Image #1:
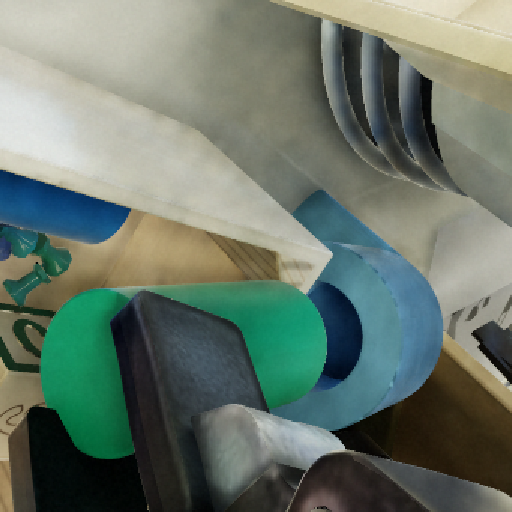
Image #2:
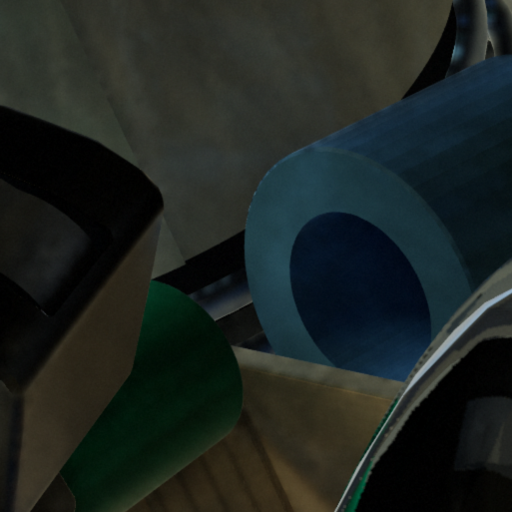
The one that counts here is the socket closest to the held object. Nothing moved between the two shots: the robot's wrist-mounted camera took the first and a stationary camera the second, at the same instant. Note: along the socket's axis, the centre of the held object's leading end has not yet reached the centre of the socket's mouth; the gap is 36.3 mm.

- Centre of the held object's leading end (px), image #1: x=272, y=341
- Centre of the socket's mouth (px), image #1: x=308, y=335
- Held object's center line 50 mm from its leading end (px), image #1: x=124, y=368
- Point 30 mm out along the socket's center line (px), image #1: x=261, y=342
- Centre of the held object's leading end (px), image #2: x=172, y=360
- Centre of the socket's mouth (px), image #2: x=359, y=300
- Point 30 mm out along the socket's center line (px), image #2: x=226, y=373
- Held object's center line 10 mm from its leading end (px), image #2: x=129, y=391
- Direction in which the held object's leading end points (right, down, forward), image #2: [0.56, -0.46, 0.70]
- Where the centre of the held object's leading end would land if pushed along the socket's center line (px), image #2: x=336, y=273
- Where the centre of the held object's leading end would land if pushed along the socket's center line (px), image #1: x=329, y=332
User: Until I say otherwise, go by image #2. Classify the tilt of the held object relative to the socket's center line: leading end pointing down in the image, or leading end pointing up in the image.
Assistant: Up
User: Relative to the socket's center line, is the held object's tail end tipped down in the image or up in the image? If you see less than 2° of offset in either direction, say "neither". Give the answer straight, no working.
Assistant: Down
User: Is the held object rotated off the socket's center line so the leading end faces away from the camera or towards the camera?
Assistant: Away
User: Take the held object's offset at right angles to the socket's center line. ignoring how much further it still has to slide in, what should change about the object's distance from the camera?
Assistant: make it closer
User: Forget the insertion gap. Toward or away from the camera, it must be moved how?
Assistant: Toward the camera
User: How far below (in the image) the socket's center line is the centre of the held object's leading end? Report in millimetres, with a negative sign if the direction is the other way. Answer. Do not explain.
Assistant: -6
